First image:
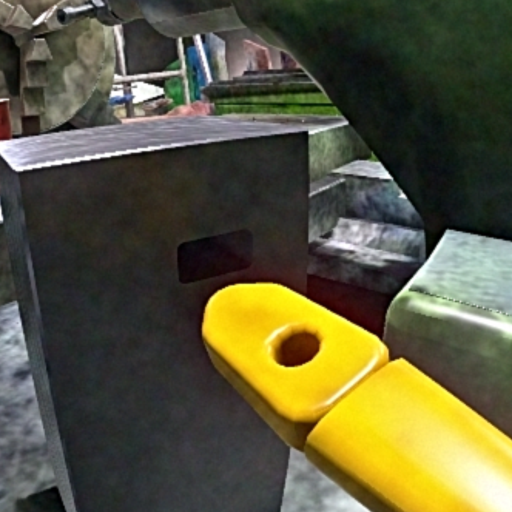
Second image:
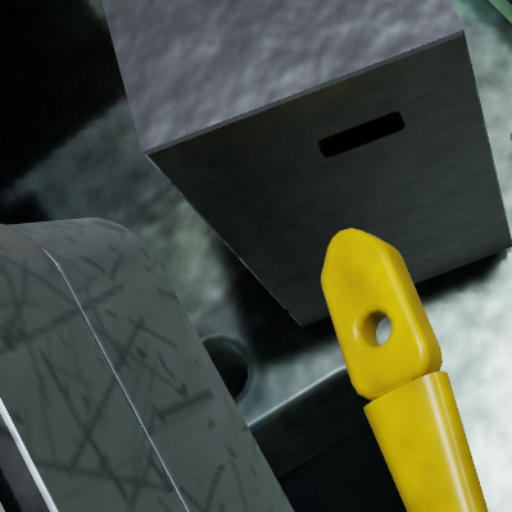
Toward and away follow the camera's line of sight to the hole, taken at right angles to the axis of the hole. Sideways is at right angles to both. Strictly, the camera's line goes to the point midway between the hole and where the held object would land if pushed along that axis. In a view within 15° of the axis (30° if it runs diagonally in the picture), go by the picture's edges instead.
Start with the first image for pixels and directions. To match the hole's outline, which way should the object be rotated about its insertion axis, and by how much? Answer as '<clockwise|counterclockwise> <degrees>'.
clockwise 19
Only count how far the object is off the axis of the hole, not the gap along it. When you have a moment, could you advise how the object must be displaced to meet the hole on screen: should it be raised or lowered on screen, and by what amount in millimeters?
Raised, 5.7 mm
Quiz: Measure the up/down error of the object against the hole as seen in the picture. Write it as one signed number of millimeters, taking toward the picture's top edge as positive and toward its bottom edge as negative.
-5.7 mm
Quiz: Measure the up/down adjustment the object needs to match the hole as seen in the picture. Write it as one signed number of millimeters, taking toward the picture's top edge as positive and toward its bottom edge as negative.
+5.7 mm
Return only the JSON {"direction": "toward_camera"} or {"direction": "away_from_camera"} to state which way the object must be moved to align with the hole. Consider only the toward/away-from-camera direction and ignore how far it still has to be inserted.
{"direction": "away_from_camera"}
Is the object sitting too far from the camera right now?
No
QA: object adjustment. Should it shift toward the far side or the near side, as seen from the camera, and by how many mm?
Far side, 4.8 mm
